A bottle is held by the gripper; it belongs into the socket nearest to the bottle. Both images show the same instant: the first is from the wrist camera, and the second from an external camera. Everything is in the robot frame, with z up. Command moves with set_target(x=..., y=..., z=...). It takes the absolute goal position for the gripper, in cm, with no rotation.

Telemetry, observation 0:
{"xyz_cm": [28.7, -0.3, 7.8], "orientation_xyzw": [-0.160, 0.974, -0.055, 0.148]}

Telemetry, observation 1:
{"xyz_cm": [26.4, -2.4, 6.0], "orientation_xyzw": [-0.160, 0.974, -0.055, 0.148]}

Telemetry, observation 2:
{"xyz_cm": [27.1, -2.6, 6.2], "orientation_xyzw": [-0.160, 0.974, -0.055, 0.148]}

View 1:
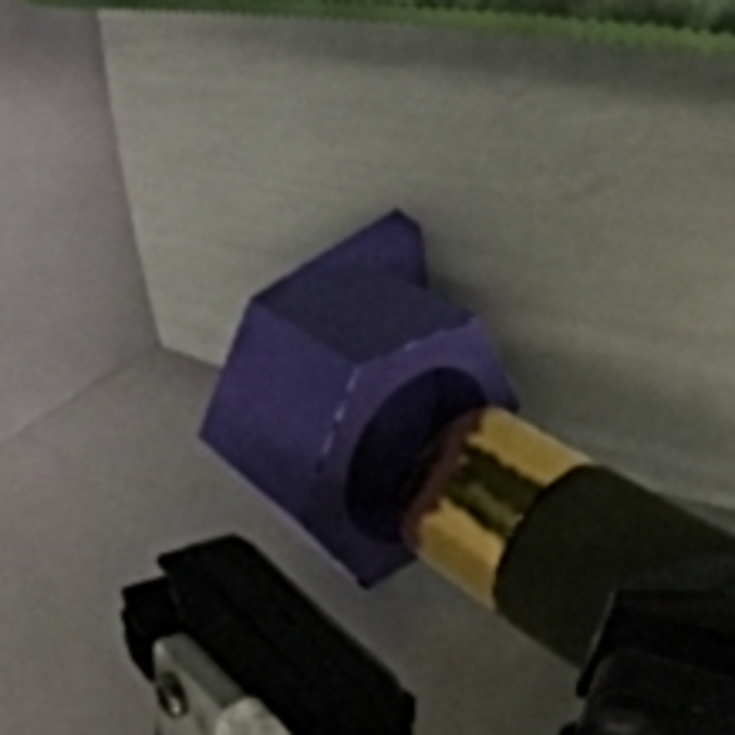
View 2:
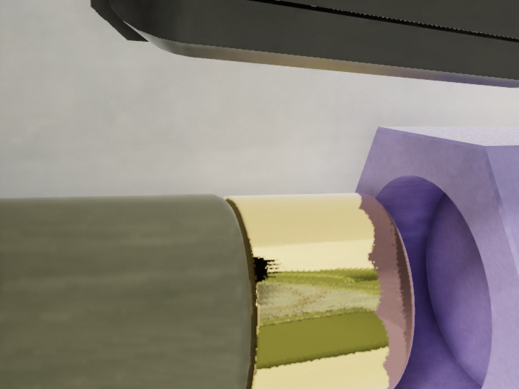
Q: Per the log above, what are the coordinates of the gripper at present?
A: [27.1, -2.6, 6.2]
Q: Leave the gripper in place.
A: set_target(x=27.1, y=-2.6, z=6.2)
